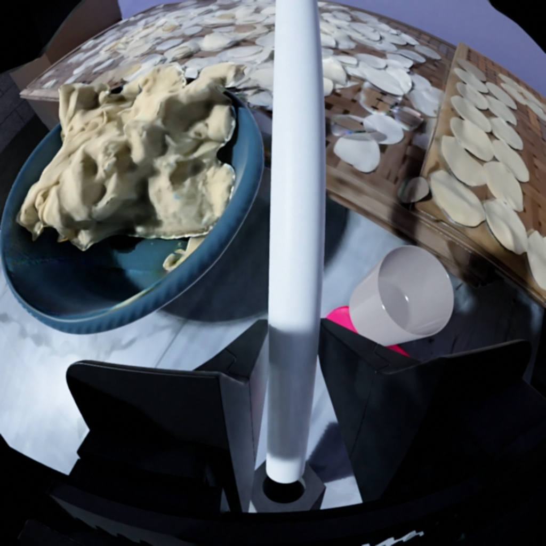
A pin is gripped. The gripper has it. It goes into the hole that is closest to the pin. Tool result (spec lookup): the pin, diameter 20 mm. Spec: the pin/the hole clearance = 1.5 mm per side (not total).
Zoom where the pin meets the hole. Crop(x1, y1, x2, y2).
crop(180, 330, 350, 500)
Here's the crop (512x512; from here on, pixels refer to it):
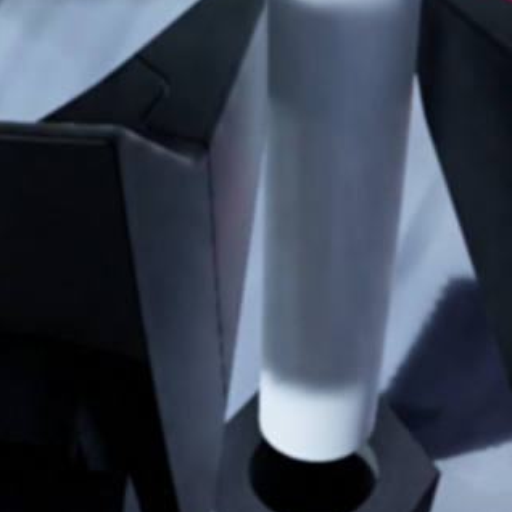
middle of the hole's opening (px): [313, 469]
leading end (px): [317, 420]
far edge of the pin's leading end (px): [318, 381]
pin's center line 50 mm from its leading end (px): [332, 206]
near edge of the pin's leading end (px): [315, 461]
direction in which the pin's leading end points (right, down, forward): [-0.02, 0.99, 0.15]
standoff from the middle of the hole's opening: 9 mm
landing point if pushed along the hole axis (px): [316, 444]
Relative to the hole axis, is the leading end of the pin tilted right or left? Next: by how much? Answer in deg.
left, 1 deg
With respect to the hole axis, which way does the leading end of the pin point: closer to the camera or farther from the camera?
closer
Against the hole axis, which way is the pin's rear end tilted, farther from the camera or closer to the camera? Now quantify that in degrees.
farther, 6 deg
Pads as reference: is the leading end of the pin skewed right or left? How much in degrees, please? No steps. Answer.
left, 1 deg
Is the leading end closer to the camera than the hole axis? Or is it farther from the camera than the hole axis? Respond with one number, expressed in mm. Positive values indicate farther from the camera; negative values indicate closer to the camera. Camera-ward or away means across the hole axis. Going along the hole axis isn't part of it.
+6
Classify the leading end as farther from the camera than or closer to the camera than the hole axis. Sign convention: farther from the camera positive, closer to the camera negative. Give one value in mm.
+6
